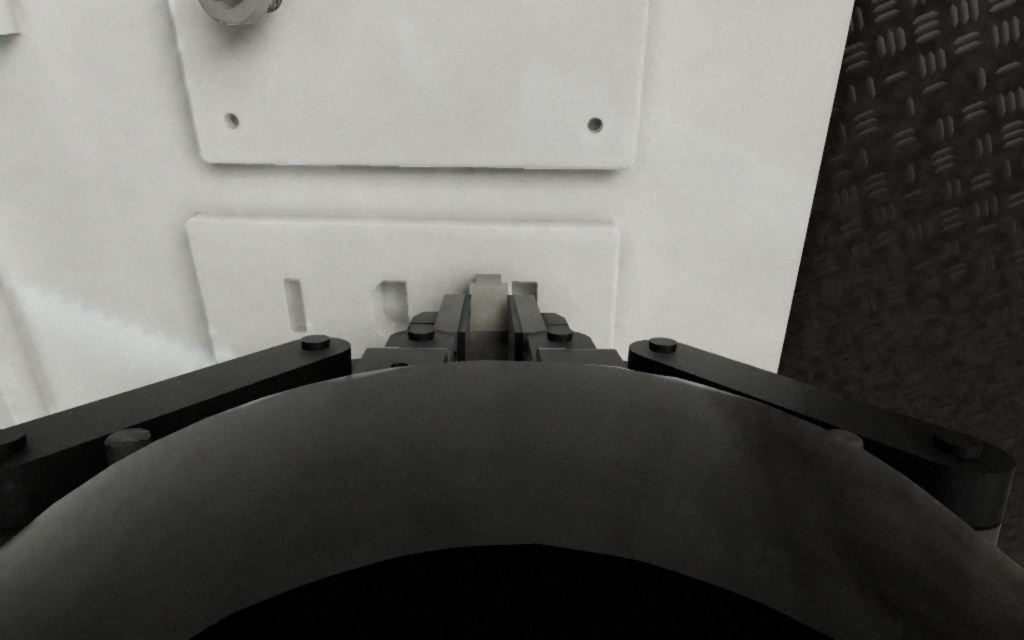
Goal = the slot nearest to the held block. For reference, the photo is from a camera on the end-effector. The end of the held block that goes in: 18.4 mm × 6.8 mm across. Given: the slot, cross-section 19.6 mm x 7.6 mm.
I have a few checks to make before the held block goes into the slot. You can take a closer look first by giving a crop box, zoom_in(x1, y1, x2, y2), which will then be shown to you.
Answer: zoom_in(400, 220, 580, 400)
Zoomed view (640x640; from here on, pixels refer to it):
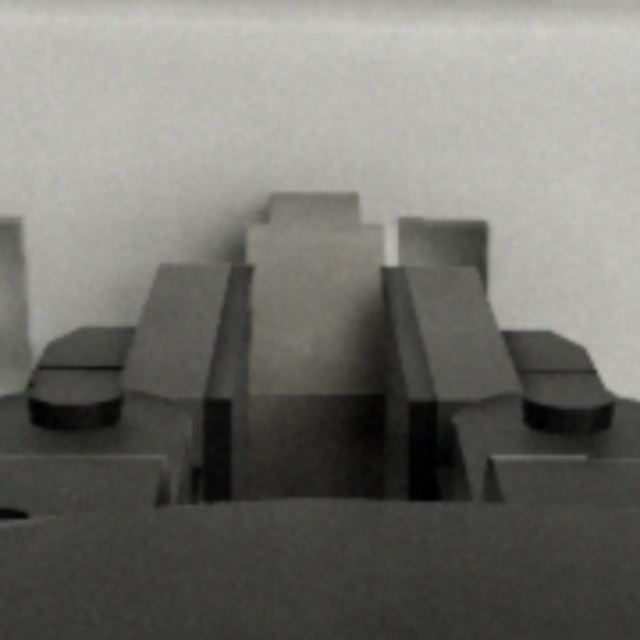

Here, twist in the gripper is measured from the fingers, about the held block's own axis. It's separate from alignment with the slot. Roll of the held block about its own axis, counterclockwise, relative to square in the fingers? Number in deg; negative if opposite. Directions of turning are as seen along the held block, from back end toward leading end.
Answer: 1

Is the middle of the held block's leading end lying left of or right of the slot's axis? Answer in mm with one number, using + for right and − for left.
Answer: -9.8

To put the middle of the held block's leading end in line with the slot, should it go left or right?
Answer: Right

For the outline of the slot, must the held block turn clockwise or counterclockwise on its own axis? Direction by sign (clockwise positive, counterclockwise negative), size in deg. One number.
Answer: -1

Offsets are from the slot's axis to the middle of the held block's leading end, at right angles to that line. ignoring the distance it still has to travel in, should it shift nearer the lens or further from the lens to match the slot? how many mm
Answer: further from the lens, 1.5 mm

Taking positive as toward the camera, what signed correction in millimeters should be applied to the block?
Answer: -1.5 mm
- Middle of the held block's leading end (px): (314, 304)
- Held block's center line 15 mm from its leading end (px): (316, 389)
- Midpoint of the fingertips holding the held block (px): (316, 430)
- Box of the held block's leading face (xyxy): [269, 193, 359, 410]
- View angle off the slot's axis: 25 deg
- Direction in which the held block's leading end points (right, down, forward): [-0.04, -0.43, 0.90]
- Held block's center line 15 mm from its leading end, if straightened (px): (295, 391)
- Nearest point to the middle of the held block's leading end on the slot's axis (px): (437, 341)
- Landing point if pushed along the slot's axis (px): (316, 298)
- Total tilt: 6 deg
